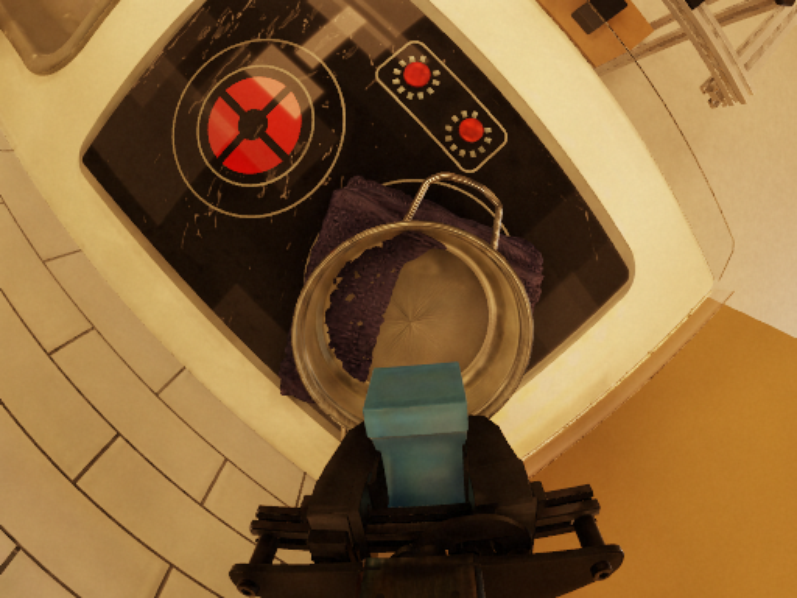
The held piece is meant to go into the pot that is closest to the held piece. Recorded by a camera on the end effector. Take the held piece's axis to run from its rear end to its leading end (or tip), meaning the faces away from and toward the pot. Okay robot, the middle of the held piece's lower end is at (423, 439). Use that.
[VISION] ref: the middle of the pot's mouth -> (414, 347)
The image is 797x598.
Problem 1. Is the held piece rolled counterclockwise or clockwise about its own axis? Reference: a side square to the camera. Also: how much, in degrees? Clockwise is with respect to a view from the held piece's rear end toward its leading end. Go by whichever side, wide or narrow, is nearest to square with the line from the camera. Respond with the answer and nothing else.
counterclockwise, 4 degrees
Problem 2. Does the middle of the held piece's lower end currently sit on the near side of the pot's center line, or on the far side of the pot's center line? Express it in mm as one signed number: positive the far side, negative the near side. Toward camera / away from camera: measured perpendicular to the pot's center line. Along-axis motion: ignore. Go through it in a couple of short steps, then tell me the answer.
Leading end at (423, 439), pot at (414, 347)
Gap along the axis ≈ 24.9 mm
Pushed straight in, it lands at (418, 404)
Its miss has a component of 57.6 px to the far side
Scale that way ≈ 2.16 px/mm
Offset = 57.6 / 2.16 = 26.7 mm
Answer: +26.7
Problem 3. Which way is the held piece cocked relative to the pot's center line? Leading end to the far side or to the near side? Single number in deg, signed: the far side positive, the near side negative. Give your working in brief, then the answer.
If it were straight, the held piece would be seen about 37° from end-on
It's seen about 36° from end-on
Its rear end leans 37 - 36 = 1° to the near side, so its leading end points to the far side
Answer: +1
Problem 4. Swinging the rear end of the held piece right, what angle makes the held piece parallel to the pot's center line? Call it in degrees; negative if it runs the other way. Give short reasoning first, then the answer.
Leading end at (423, 439)
20 mm back along its center line: (423, 474)
If it were straight, that would be at (427, 474)
The difference has a component of 4.8 px left
At about 3.08 px/mm, that's 4.8 / 3.08 = 1.6 mm
Its rear end leans asin(1.6 / 20) = 5° that way, so its leading end points right
Answer: +5
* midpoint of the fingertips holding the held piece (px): (423, 439)
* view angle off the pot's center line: 23 degrees
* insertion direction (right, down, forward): [-0.03, -0.28, 0.96]
